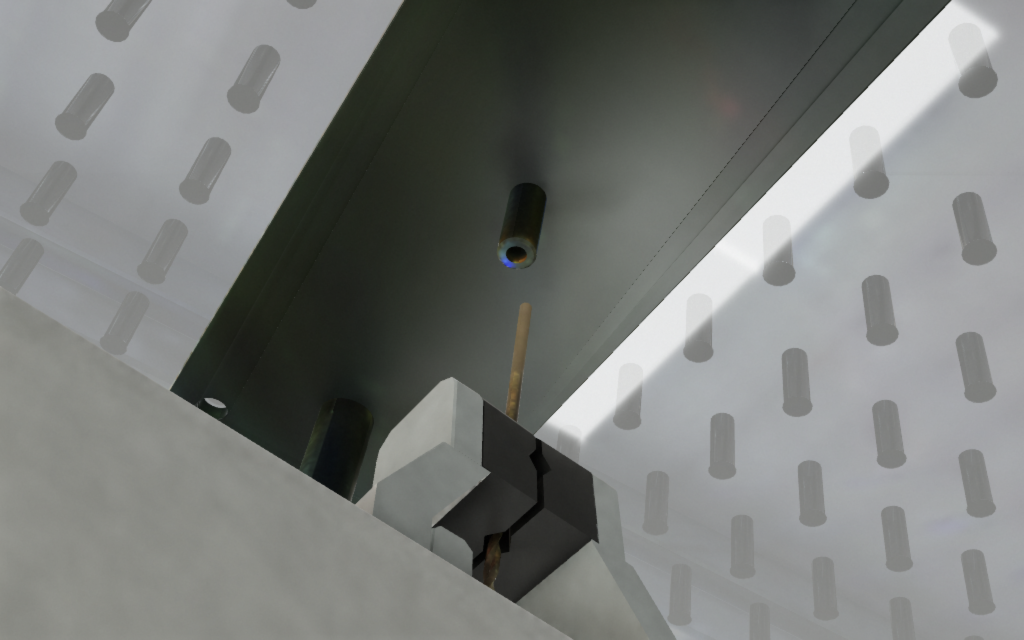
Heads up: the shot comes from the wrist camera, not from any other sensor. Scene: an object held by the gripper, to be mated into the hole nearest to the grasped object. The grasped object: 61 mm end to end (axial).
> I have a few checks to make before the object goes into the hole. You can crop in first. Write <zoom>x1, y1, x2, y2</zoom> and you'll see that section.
<zoom>400, 220, 640, 460</zoom>
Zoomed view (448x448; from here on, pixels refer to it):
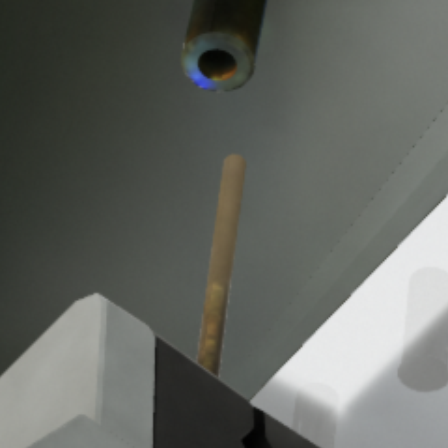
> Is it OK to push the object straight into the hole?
No. Tilt the object's tail end 3 degrees away from the camera, pivoting on its leading end. Move the object 3.2 mm left and 2.0 mm toward the camera. Then push it straight in.
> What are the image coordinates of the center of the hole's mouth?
(217, 64)
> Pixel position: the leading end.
(235, 161)
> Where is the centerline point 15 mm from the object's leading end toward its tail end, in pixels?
(220, 271)
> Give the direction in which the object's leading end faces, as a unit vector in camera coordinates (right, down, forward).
[0.09, -0.62, 0.78]
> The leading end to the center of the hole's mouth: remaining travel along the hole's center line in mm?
10.3 mm
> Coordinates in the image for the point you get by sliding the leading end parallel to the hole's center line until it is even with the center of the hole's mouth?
(248, 88)
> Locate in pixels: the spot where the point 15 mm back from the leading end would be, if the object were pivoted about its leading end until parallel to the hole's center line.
(213, 278)
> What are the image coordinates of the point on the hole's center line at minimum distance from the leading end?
(202, 137)
